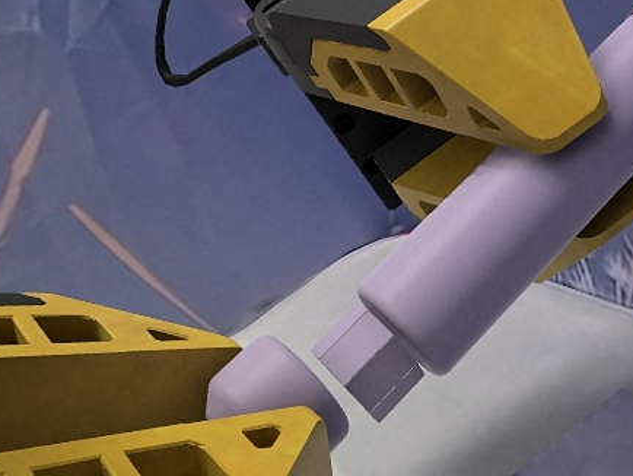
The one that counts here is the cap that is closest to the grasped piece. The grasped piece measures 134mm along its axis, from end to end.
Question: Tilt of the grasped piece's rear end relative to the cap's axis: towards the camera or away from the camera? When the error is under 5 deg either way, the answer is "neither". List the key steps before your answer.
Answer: Leading end at [344, 386]
50 mm back along its center line: [537, 187]
If it were straight, that would be at [526, 200]
The difference has a component of 19.3 px towards the camera
At about 2.42 px/mm, that's 19.3 / 2.42 = 8.0 mm
Its rear end leans asin(8.0 / 50) = 9° that way, so its leading end points away from the camera
Final answer: towards

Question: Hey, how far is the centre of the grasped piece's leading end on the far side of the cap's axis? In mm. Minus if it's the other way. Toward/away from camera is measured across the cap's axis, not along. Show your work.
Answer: Leading end at [344, 386], cap at [307, 379]
Gap along the axis ≈ 4.3 mm
Pushed straight in, it lands at [325, 405]
Its miss has a component of 4.1 px away from the camera
Scale that way ≈ 0.85 px/mm
Offset = 4.1 / 0.85 = 4.8 mm
Final answer: 4.8

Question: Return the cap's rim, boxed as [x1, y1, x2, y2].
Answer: [270, 337, 346, 421]

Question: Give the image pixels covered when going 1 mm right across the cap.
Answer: 6.2

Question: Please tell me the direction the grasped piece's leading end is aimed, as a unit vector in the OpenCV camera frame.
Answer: [-0.70, 0.66, -0.26]
